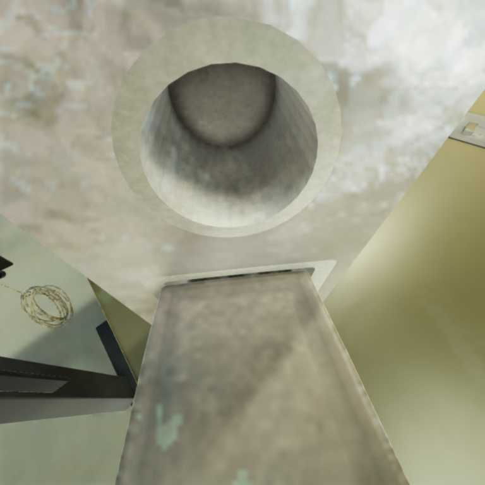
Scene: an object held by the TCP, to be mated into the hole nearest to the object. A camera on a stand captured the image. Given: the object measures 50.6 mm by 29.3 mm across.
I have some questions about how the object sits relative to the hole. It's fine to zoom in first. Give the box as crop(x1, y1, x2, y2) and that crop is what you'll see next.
crop(140, 185, 440, 485)
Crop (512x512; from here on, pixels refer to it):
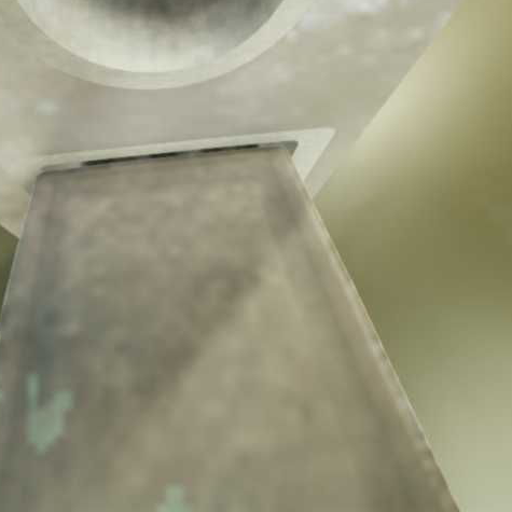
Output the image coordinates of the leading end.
[167, 196]
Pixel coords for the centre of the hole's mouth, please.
[173, 183]
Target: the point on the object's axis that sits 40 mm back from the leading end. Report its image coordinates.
[194, 444]
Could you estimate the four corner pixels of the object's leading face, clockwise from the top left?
[34, 167], [286, 139], [268, 218], [70, 243]
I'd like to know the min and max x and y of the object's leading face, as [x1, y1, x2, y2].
[34, 139, 286, 243]
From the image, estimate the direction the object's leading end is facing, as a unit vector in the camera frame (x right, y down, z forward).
[-0.11, -0.64, 0.76]
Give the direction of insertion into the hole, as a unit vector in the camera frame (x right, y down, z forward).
[-0.10, -0.80, 0.60]
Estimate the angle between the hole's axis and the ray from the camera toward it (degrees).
67°
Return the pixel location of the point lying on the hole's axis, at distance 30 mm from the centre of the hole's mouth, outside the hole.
[189, 339]
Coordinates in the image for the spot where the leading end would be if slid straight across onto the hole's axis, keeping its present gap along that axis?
[174, 197]
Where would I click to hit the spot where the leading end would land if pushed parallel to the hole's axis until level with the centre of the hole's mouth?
[166, 182]
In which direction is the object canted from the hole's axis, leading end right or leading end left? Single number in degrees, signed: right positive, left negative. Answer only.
-1
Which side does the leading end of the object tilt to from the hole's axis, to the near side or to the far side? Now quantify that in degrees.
far side, 13°
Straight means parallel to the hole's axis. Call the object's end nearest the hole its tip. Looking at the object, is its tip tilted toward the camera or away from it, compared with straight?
away
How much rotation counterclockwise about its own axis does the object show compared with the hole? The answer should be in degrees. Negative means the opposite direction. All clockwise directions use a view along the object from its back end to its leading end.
0
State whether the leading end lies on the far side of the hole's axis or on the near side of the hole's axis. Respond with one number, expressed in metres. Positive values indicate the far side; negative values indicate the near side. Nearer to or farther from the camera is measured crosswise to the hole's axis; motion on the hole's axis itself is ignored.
-0.0012
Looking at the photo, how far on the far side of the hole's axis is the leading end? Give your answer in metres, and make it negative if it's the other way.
-0.0012
